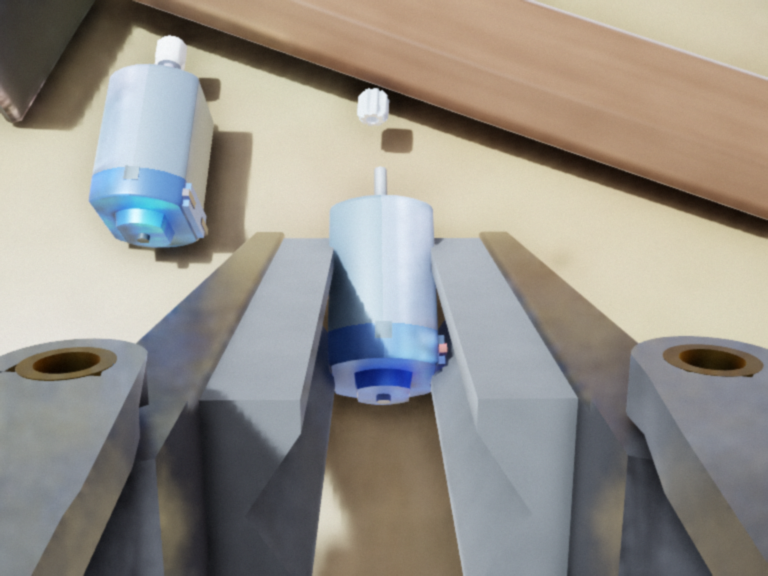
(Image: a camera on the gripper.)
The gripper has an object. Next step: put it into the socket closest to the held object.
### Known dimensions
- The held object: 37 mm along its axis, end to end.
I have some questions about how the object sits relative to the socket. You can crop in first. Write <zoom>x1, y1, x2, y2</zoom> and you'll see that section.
<zoom>230, 0, 700, 470</zoom>
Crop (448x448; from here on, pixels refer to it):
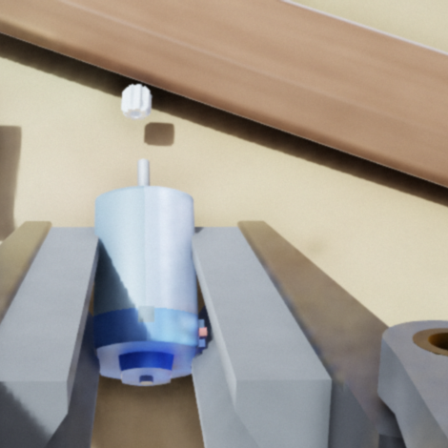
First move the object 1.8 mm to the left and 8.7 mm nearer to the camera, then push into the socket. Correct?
Not yet. That move goes the wrong way. Tilt the object's back end 4° to the left and 2° further from the camera, pivoting on its leading end. Shift the object 1.8 mm to the left and 8.7 mm further from the camera. Then slide it straight in.
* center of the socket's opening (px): (135, 114)
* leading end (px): (143, 160)
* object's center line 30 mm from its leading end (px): (145, 338)
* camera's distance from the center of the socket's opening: 14.4 cm
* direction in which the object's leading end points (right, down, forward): [-0.01, -0.92, 0.40]
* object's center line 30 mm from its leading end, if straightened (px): (132, 340)
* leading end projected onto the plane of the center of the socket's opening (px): (147, 86)
